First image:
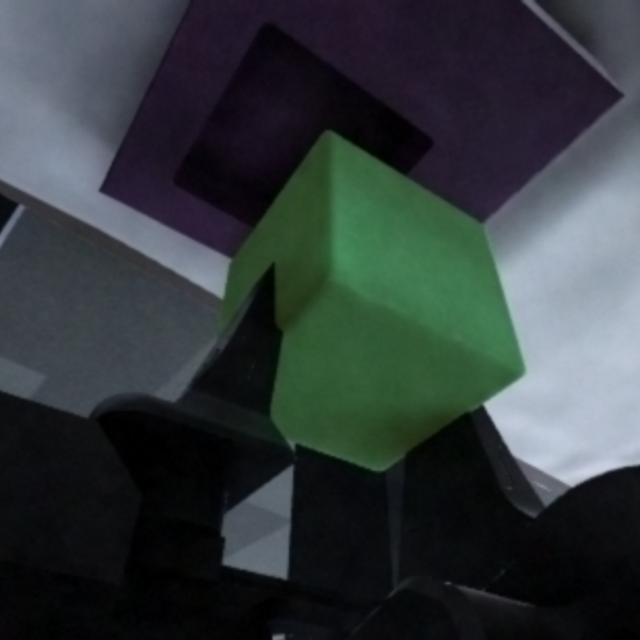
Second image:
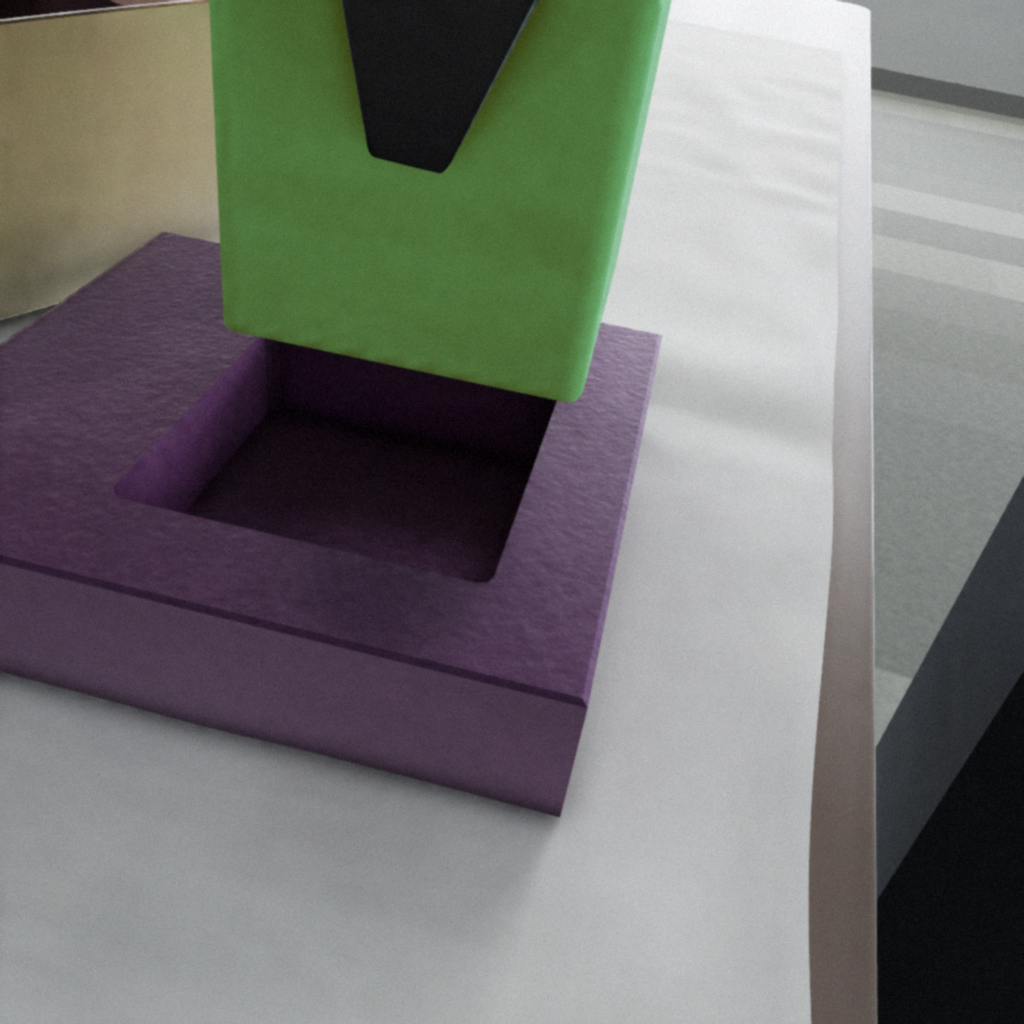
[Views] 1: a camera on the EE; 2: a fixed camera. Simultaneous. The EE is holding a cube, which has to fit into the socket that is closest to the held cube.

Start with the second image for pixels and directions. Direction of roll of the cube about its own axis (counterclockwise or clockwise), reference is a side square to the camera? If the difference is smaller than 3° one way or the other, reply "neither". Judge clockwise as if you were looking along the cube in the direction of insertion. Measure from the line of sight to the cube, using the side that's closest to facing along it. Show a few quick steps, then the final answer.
Across its leading end, its midline runs from x=287, y=267 to x=597, y=331
Square to the camera, that would run from x=279, y=279 to x=598, y=317
So it's rolled about 11° clockwise
Answer: clockwise
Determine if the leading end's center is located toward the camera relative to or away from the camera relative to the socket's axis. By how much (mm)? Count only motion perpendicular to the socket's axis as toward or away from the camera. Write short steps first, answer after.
The second image: leading end at x=441, y=298, socket at x=361, y=435
The first image: leading end at x=352, y=244, socket at x=299, y=162
Let g be the gap along the axis, d the offset away from the second image's camera, and s the offset to the right in the second image
s ≈ 12.7 mm
In the second image it looks 26.0 mm out along the axis: 0.83 g + 0.55 d - 0.02 s = 26.0
In the first image it looks 19.2 mm across the axis (right is positive): 0.97 d - 0.23 s = 19.2
Solving: g = 16.5 mm, d = 22.8 mm
Answer: away, 22.8 mm
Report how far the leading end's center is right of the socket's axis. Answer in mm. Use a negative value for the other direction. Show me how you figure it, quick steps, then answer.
Leading end at x=441, y=298, socket at x=361, y=435
Gap along the axis ≈ 16.4 mm
Pushed straight in, it lands at x=434, y=376
Its miss has a component of 69.0 px right
Scale that way ≈ 5.42 px/mm
Offset = 69.0 / 5.42 = 12.7 mm
Answer: 12.7
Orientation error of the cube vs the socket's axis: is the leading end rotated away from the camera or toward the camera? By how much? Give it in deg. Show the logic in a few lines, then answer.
Leading end at x=441, y=298
20 mm back along its center line: x=451, y=192
If it were straight, that would be at x=449, y=192
The difference has a component of 0.5 px away from the camera
At about 2.03 px/mm, that's 0.5 / 2.03 = 0.2 mm
Its rear end leans asin(0.2 / 20) = 1° that way, so its leading end points toward the camera
Answer: toward, 1°
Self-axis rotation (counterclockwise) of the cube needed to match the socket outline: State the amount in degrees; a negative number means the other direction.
-2
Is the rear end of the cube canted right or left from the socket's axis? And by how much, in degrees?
right, 1°
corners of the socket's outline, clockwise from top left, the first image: x=265, y=18, x=437, y=141, x=323, y=266, x=170, y=182
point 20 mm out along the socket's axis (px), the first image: x=296, y=198
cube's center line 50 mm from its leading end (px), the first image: x=357, y=365
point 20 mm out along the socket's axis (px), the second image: x=365, y=333
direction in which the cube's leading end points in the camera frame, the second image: [-0.14, 0.79, 0.59]
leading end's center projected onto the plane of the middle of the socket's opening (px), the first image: x=351, y=214
